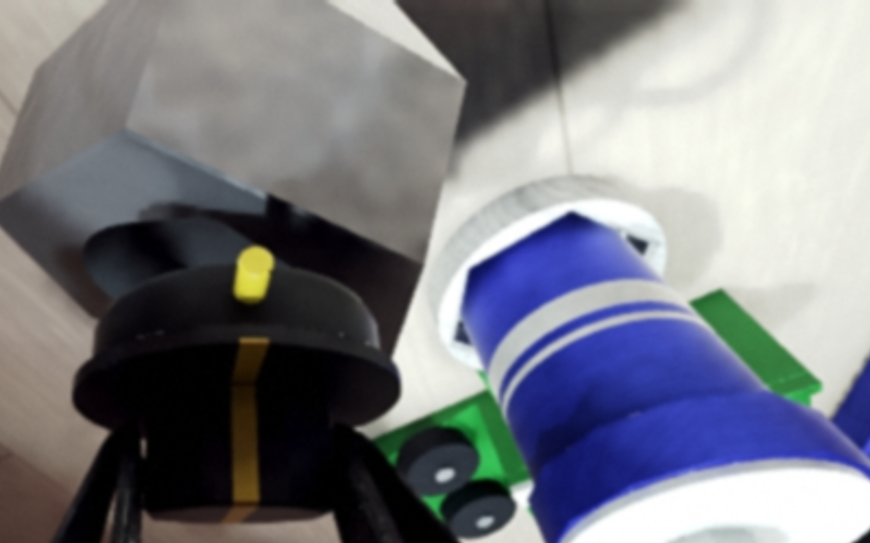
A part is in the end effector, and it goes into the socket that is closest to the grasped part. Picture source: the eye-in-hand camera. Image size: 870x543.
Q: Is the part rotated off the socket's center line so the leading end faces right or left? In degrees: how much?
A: Left, 15°

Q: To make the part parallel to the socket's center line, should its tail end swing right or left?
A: Left

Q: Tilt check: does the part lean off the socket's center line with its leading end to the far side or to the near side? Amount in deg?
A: Far side, 7°

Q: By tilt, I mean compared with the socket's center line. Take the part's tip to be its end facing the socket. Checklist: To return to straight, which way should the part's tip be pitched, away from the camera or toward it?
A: The tip should be pitched 7° toward the camera.

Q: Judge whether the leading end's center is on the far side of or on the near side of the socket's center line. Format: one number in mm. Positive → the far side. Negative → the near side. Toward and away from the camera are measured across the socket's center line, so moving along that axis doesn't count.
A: -27.9

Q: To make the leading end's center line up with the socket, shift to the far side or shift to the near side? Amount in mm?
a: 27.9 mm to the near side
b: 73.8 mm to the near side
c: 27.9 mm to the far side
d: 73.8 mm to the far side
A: c
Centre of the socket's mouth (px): (205, 300)
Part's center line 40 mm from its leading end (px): (235, 491)
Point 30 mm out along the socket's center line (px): (179, 389)
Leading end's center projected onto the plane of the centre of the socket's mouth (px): (251, 269)
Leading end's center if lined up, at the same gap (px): (189, 356)
